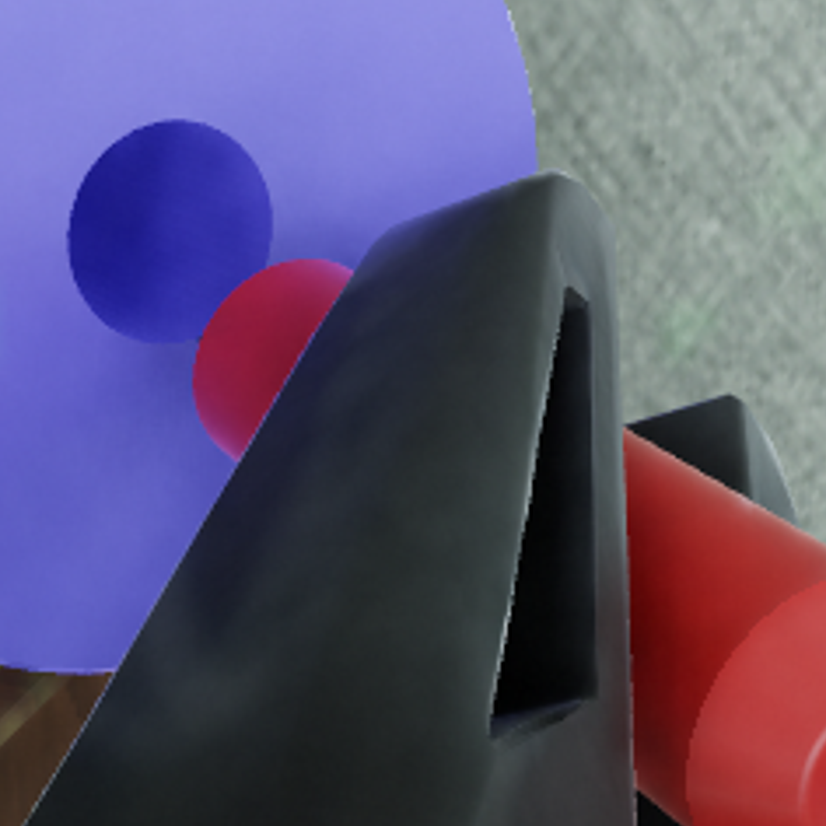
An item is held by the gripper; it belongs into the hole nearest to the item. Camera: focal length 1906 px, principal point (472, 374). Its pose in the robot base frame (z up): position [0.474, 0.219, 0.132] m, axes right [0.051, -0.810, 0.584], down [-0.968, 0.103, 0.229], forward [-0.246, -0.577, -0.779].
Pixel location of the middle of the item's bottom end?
(291, 363)
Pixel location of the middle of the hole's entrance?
(173, 233)
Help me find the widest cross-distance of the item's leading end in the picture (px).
221 px
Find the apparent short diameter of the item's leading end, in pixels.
183 px
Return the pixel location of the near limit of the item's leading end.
(201, 328)
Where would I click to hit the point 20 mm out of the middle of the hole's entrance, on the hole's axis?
(406, 319)
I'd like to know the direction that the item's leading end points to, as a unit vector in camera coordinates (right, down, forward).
[-0.54, -0.32, 0.78]
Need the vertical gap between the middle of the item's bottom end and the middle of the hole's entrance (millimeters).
8.7 mm
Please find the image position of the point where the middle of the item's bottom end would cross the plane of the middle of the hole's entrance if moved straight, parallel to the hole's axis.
(201, 323)
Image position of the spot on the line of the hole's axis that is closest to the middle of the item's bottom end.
(263, 267)
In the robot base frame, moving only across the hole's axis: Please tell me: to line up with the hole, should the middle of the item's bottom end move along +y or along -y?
+y
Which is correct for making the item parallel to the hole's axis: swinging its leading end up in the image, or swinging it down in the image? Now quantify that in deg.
down, 6 degrees
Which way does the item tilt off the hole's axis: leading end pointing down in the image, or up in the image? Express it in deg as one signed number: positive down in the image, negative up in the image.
-6
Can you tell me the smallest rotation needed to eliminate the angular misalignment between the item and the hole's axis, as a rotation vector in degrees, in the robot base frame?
[3, 5, 0]
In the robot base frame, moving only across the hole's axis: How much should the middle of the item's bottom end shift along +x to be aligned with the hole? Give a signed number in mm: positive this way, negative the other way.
4.5
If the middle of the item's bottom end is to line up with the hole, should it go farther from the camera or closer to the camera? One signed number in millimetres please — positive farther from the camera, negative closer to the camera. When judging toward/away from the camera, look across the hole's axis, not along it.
-3.3
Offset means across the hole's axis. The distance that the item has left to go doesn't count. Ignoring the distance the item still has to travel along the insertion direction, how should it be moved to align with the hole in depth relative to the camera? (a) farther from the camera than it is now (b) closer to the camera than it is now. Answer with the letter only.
b
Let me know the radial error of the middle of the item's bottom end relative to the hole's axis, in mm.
4.8 mm
